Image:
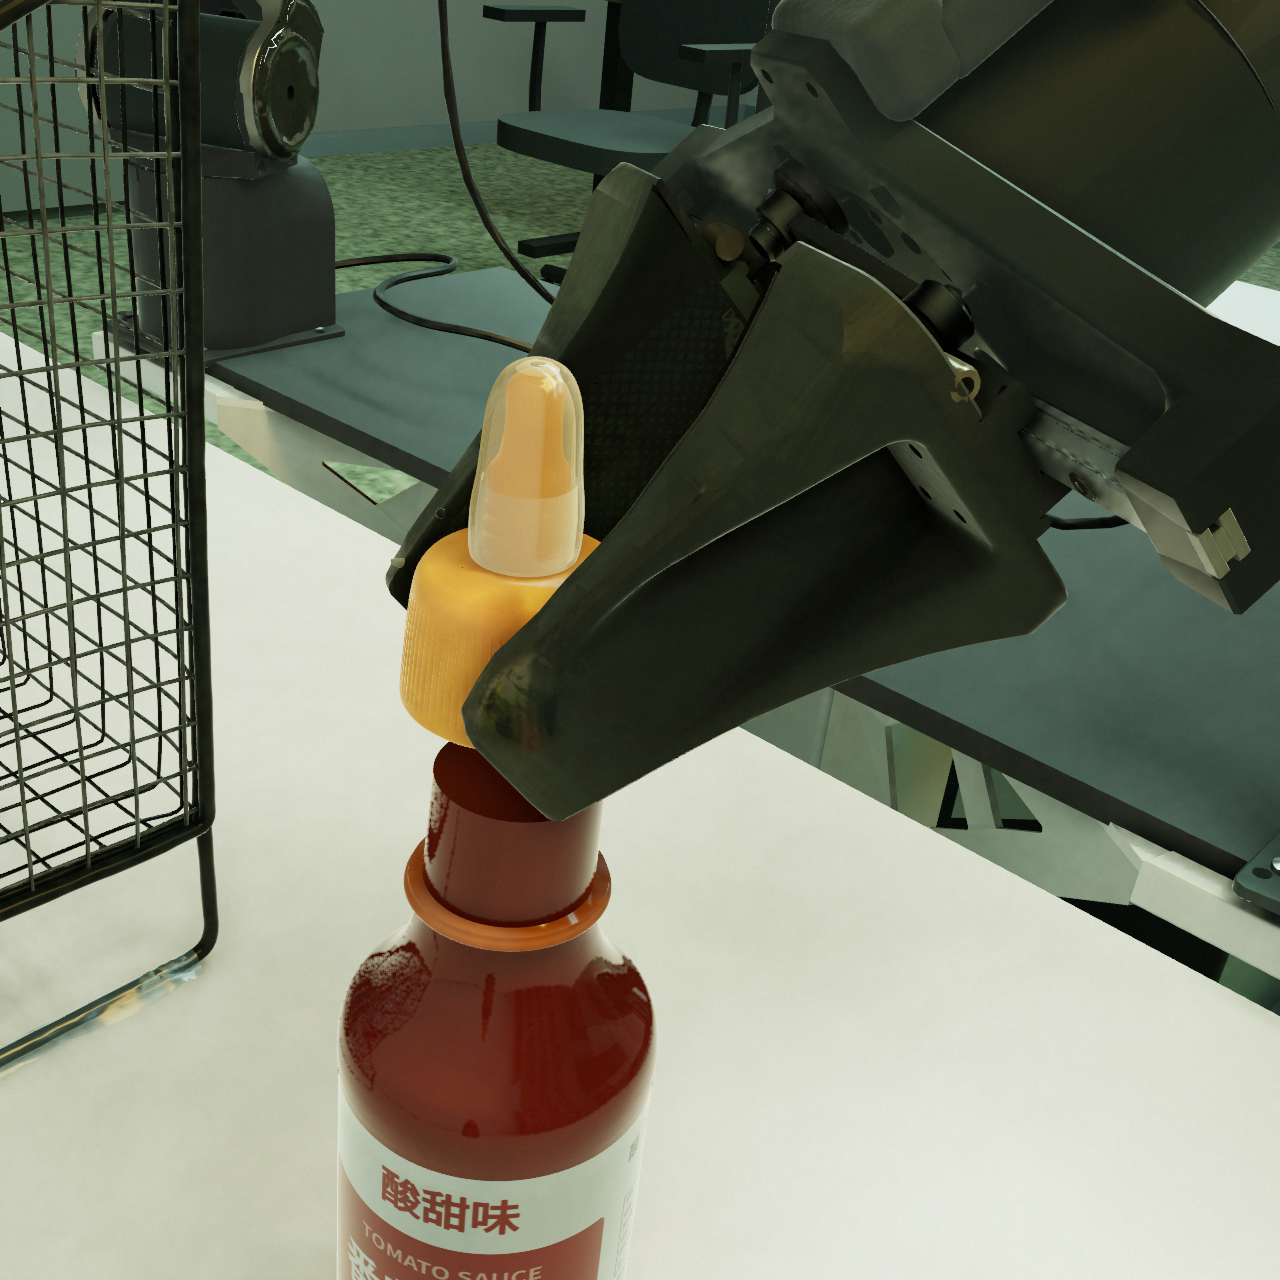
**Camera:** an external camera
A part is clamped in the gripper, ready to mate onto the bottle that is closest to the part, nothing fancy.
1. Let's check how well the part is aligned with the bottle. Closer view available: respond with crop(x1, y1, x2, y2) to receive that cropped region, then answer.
crop(260, 160, 1050, 950)
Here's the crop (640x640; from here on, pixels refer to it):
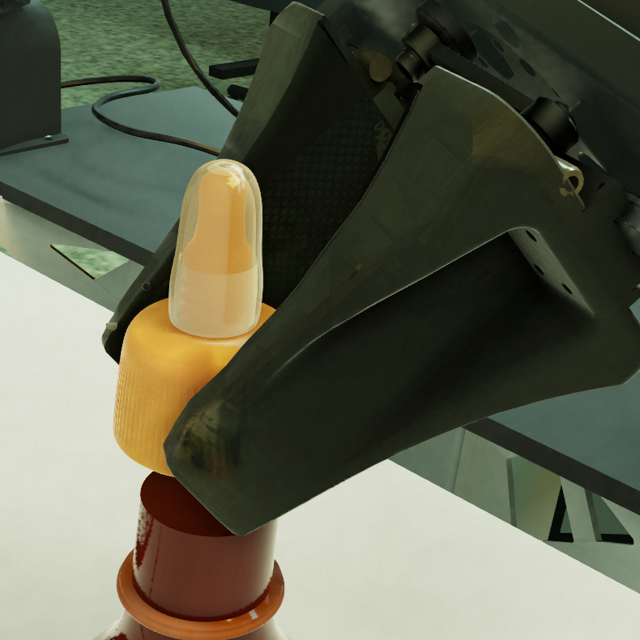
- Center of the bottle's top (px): [210, 494]
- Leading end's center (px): [205, 433]
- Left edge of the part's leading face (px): [112, 426]
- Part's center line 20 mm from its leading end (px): [212, 332]
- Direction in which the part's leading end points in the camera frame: [-0.11, 0.88, 0.47]
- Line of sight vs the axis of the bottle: 56 degrees
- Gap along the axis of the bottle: 6.9 mm
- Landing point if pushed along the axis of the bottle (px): [202, 466]
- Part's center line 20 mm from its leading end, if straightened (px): [211, 332]
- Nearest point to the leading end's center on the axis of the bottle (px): [213, 460]

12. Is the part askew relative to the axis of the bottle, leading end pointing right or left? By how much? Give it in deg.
0 degrees

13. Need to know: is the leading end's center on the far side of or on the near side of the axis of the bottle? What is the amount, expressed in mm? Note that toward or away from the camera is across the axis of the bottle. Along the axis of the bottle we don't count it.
Far side, 8.9 mm

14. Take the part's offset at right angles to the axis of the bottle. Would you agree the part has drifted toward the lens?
No

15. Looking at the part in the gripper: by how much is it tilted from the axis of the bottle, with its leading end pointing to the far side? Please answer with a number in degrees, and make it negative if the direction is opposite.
0

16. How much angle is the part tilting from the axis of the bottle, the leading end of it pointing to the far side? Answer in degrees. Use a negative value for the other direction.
0
